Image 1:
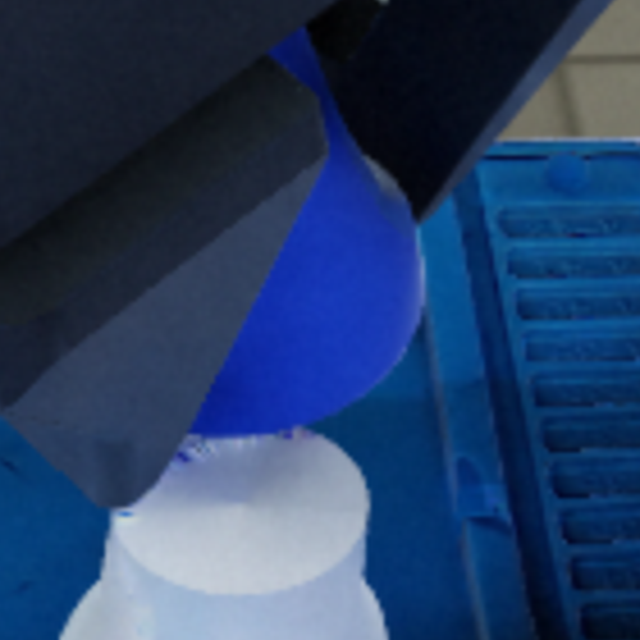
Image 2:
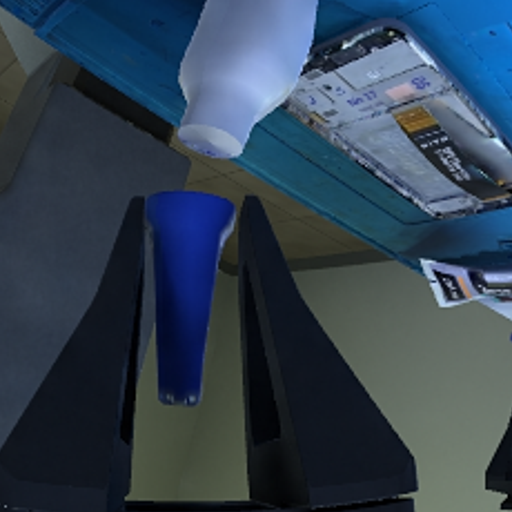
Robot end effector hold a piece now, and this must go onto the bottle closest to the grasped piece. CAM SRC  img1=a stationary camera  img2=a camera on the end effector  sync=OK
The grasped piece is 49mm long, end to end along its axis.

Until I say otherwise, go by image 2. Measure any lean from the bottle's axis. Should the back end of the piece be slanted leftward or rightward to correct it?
It should be slanted leftward.

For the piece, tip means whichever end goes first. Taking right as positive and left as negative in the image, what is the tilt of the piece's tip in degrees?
-11°

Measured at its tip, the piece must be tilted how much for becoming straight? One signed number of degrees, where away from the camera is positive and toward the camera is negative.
+2°

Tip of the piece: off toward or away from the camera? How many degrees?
Toward, 2°
